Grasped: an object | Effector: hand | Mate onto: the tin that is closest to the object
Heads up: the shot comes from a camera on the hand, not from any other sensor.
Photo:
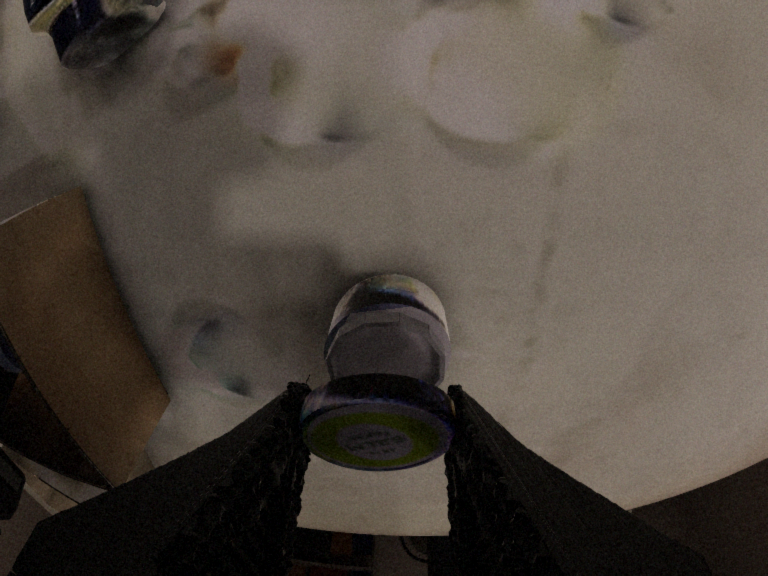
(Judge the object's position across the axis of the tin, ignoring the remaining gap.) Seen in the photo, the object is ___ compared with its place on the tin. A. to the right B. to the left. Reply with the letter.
B
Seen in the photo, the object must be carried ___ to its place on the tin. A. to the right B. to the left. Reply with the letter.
A
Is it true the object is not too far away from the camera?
No
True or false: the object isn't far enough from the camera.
False
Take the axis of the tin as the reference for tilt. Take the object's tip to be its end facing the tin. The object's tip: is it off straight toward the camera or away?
Toward, by 9°.
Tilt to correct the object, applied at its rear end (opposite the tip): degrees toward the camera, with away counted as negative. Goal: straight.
9°
